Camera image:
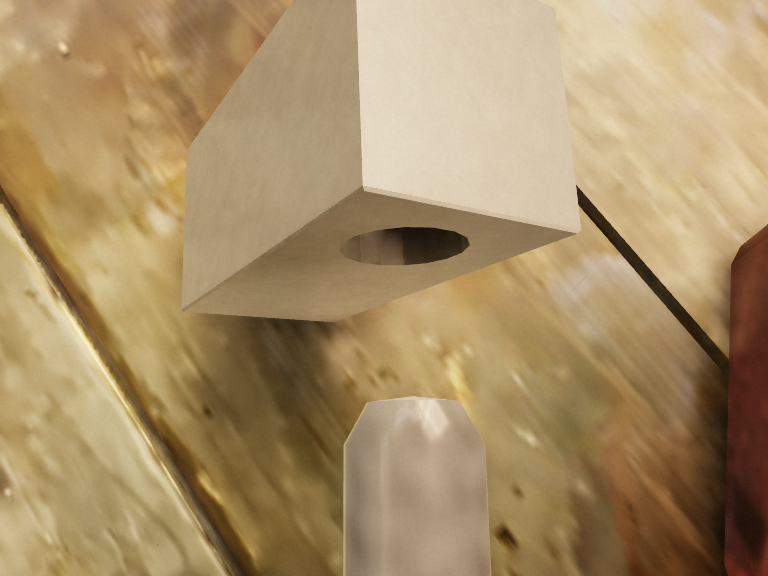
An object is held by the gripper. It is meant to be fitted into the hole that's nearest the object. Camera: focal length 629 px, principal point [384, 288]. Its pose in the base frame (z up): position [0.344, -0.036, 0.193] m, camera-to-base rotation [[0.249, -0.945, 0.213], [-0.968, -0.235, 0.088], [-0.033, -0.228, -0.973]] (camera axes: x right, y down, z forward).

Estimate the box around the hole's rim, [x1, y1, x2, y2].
[339, 227, 469, 265]

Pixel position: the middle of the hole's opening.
[404, 248]

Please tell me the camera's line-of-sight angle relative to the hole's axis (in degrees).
73.2°

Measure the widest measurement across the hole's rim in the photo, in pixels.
129 px

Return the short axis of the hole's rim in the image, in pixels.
37 px

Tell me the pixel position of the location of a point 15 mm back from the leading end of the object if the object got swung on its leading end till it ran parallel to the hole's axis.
[417, 487]

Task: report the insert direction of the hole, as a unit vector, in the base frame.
[0.96, 0.29, 0.00]

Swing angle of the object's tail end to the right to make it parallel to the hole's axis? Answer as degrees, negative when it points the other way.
+1.5

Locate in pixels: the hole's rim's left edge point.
[339, 251]

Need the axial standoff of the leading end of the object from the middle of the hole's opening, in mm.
28.6 mm

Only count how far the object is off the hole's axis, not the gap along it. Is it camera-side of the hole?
Yes.

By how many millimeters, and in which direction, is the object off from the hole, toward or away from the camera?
6.4 mm toward the camera

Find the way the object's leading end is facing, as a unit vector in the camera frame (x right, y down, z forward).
[-0.01, -0.97, 0.22]

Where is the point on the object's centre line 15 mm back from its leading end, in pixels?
[415, 487]

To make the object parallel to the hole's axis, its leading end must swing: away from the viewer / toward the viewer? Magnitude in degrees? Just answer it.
Away, 0.2°

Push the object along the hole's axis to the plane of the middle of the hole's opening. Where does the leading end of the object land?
[405, 237]

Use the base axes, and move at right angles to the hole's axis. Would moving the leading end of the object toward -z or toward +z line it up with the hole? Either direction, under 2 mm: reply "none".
-z

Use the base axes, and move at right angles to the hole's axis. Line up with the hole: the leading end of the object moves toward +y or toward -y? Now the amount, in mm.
+y, 0.2 mm

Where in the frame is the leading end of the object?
[413, 396]
